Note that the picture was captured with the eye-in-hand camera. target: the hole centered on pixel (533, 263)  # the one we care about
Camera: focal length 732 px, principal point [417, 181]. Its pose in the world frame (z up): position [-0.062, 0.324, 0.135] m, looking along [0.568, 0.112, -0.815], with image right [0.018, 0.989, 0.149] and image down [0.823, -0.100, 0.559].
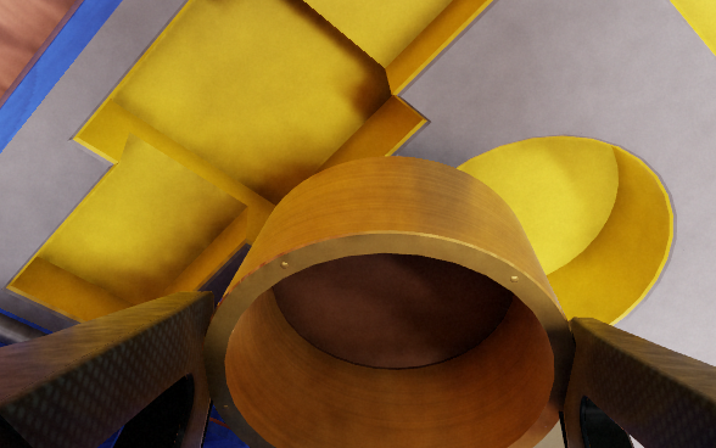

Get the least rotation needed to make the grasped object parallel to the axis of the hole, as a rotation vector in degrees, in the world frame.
[-8, 1, 0]
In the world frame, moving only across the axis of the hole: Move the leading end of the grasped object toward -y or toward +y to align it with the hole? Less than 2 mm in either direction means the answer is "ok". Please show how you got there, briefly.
Move to the right ≈ 26.1 mm, along [-0.24, 0.97, 0.00]
Move further from the camera ≈ 14.7 mm, along [0.97, 0.24, 0.00]
y: 26.1 × 0.97 + 14.7 × 0.24 = 28.8 mm
Final answer: +y
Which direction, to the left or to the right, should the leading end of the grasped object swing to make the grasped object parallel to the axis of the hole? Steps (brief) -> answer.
Leading end at [394, 270]
20 mm back along its center line: [391, 351]
If it were straight, that would be at [409, 351]
The difference has a component of 16.7 px to the left
At about 6.15 px/mm, that's 16.7 / 6.15 = 2.7 mm
Its rear end leans asin(2.7 / 20) = 8° that way, so its leading end points to the right
Final answer: Left
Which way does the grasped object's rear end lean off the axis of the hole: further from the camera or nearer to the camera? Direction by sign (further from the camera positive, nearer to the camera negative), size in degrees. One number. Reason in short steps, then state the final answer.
Leading end at [394, 270]
20 mm back along its center line: [391, 351]
If it were straight, that would be at [409, 351]
The difference has a component of 4.8 px nearer to the camera
At about 4.29 px/mm, that's 4.8 / 4.29 = 1.1 mm
Its rear end leans asin(1.1 / 20) = 3° that way, so its leading end points further from the camera
Final answer: -3
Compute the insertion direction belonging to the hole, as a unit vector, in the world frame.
[0.00, 0.00, -1.00]
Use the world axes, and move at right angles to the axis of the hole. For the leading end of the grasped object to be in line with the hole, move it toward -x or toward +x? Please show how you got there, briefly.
Move to the right ≈ 26.1 mm, along [-0.24, 0.97, 0.00]
Move further from the camera ≈ 14.7 mm, along [0.97, 0.24, 0.00]
x: 26.1 × -0.24 + 14.7 × 0.97 = 8.0 mm
Final answer: +x
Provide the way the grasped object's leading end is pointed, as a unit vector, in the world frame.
[0.02, 0.15, -0.99]
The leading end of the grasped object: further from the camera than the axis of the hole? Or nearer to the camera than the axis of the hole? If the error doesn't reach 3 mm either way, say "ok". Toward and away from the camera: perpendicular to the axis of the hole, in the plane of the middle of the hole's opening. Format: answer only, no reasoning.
Nearer
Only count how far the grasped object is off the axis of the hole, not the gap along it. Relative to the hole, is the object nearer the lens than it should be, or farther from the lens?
Nearer
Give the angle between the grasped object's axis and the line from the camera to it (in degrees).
40
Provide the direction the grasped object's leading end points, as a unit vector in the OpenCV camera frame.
[0.00, -0.55, 0.83]
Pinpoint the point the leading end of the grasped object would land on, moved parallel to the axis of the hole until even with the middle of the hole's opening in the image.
[390, 248]
